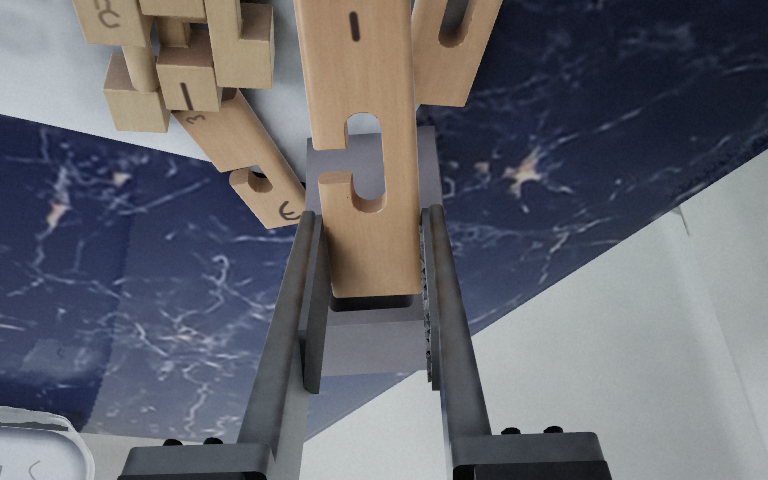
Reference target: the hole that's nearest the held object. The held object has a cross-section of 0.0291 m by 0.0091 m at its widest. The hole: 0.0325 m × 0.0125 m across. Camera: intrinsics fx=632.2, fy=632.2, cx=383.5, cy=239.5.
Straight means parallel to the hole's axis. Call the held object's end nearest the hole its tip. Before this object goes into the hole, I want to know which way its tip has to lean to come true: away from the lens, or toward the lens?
Away from the lens
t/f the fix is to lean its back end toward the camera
true
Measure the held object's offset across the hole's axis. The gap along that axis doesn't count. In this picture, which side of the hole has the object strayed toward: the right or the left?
It has strayed toward the right.
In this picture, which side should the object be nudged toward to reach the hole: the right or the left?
It should be nudged toward the left.
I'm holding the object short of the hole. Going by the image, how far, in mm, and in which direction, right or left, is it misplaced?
2.8 mm, right
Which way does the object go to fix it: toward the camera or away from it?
Away from the camera, 14.7 mm.
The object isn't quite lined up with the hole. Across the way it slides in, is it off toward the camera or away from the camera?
toward
